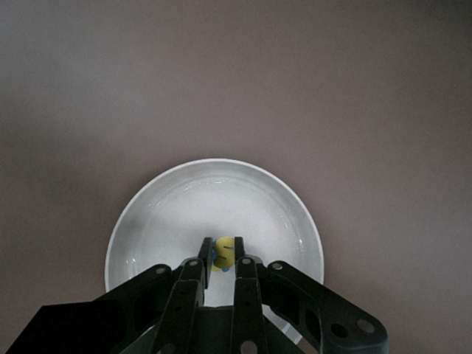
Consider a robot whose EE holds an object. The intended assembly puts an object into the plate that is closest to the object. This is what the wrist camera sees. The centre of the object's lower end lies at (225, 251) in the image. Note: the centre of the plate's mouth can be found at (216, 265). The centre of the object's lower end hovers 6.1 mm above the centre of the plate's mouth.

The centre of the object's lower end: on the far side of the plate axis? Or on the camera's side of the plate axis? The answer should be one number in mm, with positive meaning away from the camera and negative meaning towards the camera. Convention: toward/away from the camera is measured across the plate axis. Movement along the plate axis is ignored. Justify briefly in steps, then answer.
Leading end at (225, 251), plate at (216, 265)
Gap along the axis ≈ 6.1 mm
Pushed straight in, it lands at (225, 249)
Its miss has a component of 17.5 px towards the camera
Scale that way ≈ 1.13 px/mm
Offset = 17.5 / 1.13 = 15.5 mm
Answer: -15.5

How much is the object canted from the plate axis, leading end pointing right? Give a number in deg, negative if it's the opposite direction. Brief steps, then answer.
Leading end at (225, 251)
10 mm back along its center line: (224, 252)
If it were straight, that would be at (225, 255)
The difference has a component of 0.6 px left
At about 1.2 px/mm, that's 0.6 / 1.2 = 0.5 mm
Its rear end leans asin(0.5 / 10) = 3° that way, so its leading end points right
Answer: 3

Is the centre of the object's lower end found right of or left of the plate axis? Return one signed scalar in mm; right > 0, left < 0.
5.8

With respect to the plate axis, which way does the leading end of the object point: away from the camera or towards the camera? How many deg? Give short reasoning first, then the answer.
Leading end at (225, 251)
10 mm back along its center line: (224, 252)
If it were straight, that would be at (225, 255)
The difference has a component of 2.4 px towards the camera
At about 1.24 px/mm, that's 2.4 / 1.24 = 1.9 mm
Its rear end leans asin(1.9 / 10) = 11° that way, so its leading end points away from the camera
Answer: away, 11°
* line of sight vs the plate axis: 22°
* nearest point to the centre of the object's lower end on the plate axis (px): (215, 268)
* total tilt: 12°
